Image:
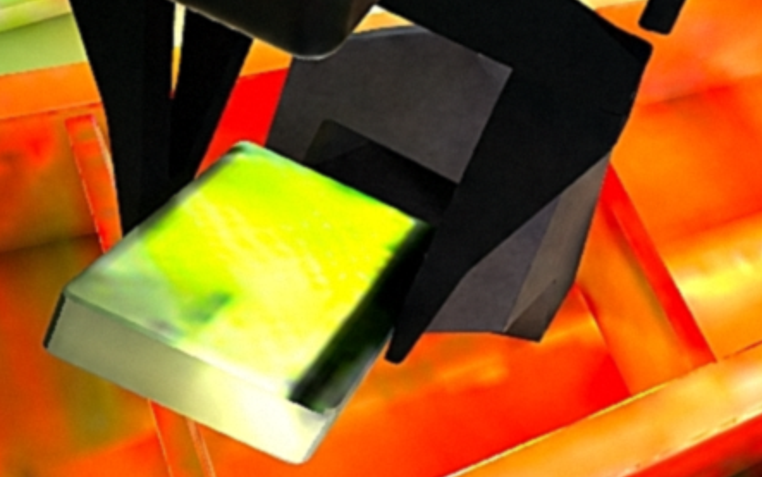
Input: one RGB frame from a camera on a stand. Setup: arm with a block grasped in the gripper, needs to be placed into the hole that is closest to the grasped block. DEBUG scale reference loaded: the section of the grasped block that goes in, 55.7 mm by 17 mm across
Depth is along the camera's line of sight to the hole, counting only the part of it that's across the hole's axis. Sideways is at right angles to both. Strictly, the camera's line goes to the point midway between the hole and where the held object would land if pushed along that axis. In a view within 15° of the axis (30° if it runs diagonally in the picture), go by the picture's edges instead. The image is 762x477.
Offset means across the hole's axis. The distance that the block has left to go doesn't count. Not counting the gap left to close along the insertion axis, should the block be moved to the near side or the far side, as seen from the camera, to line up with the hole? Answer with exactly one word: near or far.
far

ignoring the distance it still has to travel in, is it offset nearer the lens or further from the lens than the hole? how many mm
nearer the lens, 3 mm

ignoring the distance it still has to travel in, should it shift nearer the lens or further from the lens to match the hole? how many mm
further from the lens, 3 mm

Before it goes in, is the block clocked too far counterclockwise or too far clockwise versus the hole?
clockwise

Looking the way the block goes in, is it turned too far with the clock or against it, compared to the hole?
With it

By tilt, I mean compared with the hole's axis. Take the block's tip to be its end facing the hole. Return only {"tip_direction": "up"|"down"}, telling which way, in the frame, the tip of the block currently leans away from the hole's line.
{"tip_direction": "up"}

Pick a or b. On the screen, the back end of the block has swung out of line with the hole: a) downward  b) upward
a

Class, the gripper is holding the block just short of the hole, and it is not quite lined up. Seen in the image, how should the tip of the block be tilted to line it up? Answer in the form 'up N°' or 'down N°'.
down 12.7°

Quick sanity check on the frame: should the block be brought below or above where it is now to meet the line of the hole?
Below

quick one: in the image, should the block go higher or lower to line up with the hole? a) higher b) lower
b

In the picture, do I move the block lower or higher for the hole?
Move it lower in the picture.
